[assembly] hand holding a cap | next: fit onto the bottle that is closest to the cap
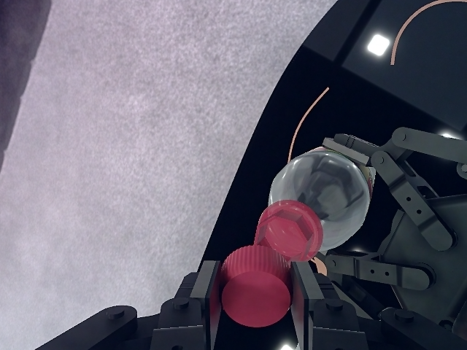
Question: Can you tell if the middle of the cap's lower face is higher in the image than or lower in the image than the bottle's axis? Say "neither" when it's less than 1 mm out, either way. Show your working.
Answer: Leading end at (255, 275), bottle at (279, 243)
Gap along the axis ≈ 8.6 mm
Pushed straight on, it lands at (261, 267)
Its miss has a component of 27.2 px toward the bottom of the picture
Scale that way ≈ 2.12 px/mm
Offset = 27.2 / 2.12 = 12.8 mm
So: lower
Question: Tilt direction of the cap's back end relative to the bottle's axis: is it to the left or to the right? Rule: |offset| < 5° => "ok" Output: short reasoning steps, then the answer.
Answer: Leading end at (255, 275)
10 mm back along its center line: (255, 290)
If it were straight, that would be at (247, 285)
The difference has a component of 7.7 px to the right
At about 2.34 px/mm, that's 7.7 / 2.34 = 3.3 mm
Its back end leans asin(3.3 / 10) = 19° that way, so its leading end points to the left
So: right
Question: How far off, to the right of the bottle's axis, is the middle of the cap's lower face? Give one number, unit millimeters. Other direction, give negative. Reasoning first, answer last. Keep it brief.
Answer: Leading end at (255, 275), bottle at (279, 243)
Gap along the axis ≈ 8.6 mm
Pushed straight on, it lands at (261, 267)
Its miss has a component of 17.8 px to the left
Scale that way ≈ 2.17 px/mm
Offset = 17.8 / 2.17 = 8.2 mm
So: -8.2
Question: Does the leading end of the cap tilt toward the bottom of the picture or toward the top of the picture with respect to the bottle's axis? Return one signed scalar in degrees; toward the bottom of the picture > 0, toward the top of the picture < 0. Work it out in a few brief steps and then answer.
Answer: Leading end at (255, 275)
10 mm back along its center line: (255, 290)
If it were straight, that would be at (247, 285)
The difference has a component of 4.5 px toward the bottom of the picture
At about 2.29 px/mm, that's 4.5 / 2.29 = 2.0 mm
Its back end leans asin(2.0 / 10) = 12° that way, so its leading end points toward the top of the picture
So: -12
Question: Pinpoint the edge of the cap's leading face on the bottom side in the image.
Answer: (255, 303)
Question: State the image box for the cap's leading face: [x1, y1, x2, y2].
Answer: [220, 245, 290, 303]
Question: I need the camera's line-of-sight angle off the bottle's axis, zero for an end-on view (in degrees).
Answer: 25°
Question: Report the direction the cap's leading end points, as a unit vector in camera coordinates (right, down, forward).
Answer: [0.05, -0.35, 0.94]
